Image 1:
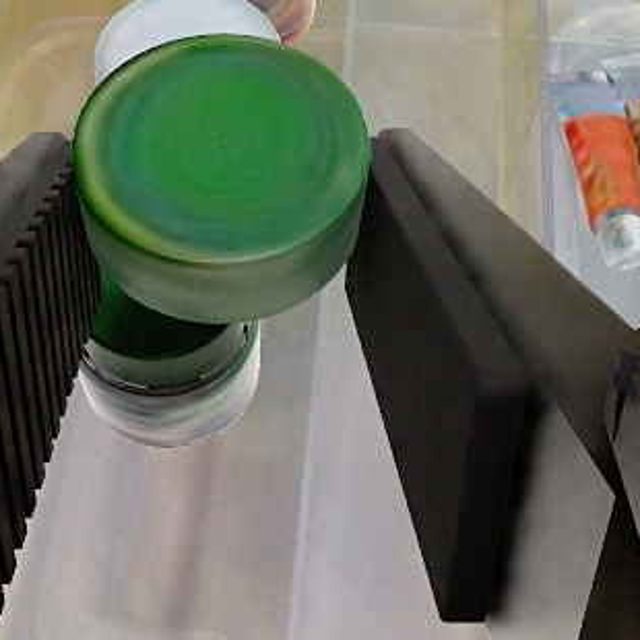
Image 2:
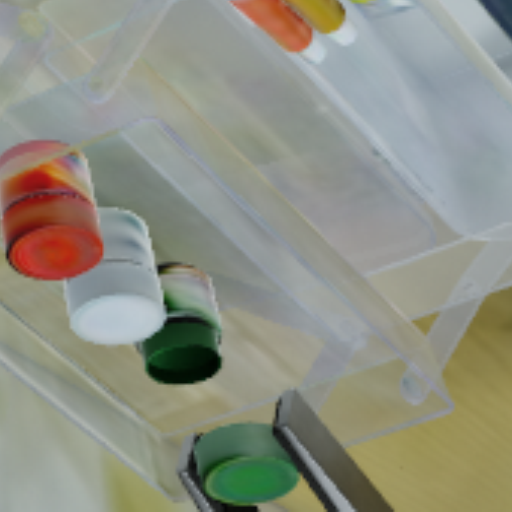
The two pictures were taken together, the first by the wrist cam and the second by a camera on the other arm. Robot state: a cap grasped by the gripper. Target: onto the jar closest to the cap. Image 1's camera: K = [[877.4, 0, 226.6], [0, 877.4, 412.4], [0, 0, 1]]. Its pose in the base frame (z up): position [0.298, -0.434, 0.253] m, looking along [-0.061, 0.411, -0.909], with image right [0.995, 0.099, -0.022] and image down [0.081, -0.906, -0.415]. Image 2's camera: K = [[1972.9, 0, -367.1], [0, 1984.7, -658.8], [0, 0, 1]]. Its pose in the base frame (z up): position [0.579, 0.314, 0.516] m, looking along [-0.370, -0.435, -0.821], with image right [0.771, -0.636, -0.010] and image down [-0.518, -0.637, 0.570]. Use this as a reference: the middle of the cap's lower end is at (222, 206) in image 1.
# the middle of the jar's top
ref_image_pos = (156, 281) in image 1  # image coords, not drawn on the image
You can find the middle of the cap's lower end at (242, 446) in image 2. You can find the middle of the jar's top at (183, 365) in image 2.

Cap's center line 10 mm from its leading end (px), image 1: (220, 149)
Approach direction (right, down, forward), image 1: [0.02, 0.42, 0.91]
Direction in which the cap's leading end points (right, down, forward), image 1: [0.02, 0.43, 0.90]
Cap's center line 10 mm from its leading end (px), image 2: (249, 476)
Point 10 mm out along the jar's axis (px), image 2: (189, 393)
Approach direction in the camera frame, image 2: [0.01, -0.57, 0.82]
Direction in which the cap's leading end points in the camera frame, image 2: [0.02, -0.56, 0.83]
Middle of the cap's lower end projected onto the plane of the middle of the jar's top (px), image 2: (223, 362)
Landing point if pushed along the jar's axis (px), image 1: (227, 328)

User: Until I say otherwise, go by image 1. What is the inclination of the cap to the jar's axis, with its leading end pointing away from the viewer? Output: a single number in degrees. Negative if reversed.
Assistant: -1

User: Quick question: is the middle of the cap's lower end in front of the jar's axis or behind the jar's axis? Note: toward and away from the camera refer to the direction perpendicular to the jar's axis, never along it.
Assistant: In front

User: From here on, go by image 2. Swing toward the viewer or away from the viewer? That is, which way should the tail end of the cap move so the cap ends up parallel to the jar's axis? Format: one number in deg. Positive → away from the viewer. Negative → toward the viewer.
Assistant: 1
